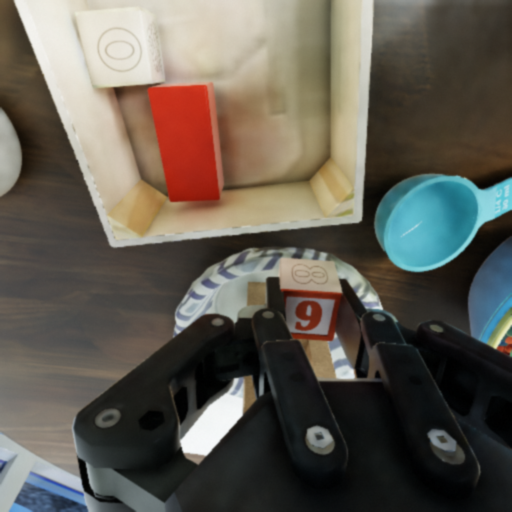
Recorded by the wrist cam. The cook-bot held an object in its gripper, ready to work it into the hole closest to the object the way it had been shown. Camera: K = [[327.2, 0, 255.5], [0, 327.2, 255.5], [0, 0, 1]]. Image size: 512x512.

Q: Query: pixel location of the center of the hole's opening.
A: (286, 357)
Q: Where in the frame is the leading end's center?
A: (302, 319)
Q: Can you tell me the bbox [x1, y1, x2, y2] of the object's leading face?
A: [275, 300, 333, 341]
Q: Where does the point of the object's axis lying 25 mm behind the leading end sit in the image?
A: (308, 280)
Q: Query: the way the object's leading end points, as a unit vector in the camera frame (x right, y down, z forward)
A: [-0.04, 0.86, 0.51]
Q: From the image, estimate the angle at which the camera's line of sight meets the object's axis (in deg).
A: 49°
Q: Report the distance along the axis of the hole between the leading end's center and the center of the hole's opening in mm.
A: 32.8 mm
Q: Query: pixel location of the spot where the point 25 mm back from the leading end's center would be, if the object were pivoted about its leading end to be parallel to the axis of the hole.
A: (309, 281)
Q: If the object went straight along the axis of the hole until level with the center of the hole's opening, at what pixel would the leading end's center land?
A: (295, 362)
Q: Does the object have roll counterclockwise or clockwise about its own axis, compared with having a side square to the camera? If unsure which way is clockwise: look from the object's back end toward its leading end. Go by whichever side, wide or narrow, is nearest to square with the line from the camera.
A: Counterclockwise
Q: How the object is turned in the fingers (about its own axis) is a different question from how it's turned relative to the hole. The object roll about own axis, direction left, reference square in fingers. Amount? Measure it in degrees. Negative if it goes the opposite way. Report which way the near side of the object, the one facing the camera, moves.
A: 3
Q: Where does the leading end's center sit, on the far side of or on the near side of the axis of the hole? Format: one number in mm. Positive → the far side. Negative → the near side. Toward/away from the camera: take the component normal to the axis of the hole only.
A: -2.3
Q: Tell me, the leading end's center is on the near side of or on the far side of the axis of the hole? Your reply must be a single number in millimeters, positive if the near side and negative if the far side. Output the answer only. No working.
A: 2.3
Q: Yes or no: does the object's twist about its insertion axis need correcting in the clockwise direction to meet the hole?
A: No
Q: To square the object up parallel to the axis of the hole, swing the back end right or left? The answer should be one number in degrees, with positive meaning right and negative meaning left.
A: 1
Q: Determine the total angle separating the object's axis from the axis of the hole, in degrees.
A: 1°
